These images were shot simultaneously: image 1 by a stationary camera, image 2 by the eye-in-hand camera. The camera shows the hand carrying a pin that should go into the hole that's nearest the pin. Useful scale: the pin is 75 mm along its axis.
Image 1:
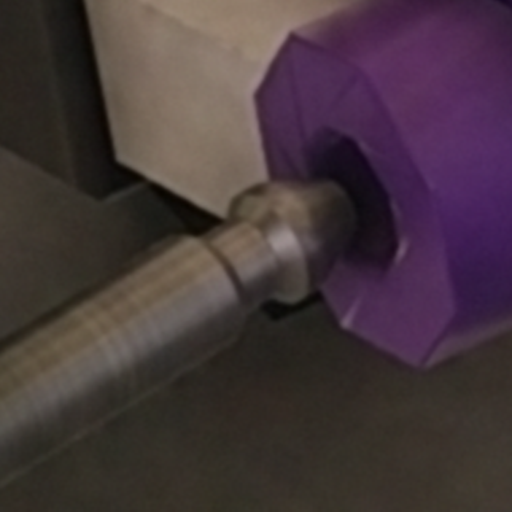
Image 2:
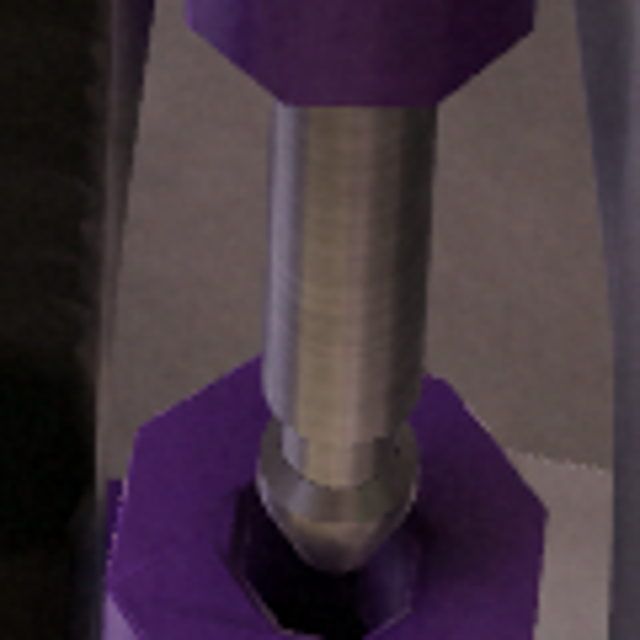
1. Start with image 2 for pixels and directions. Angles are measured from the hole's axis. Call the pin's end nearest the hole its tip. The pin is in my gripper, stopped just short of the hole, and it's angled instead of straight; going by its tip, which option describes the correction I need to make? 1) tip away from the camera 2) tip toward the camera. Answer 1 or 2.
1

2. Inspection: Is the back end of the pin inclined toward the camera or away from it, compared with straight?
The back end is inclined 2° away from the camera.

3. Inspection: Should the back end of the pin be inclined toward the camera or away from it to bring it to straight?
The back end should be inclined 2° toward the camera.

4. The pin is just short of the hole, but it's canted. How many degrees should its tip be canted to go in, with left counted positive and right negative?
+6°

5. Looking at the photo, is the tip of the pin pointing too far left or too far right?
It's pointing too far right.

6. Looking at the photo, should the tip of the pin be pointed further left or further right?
It should be pointed further left.
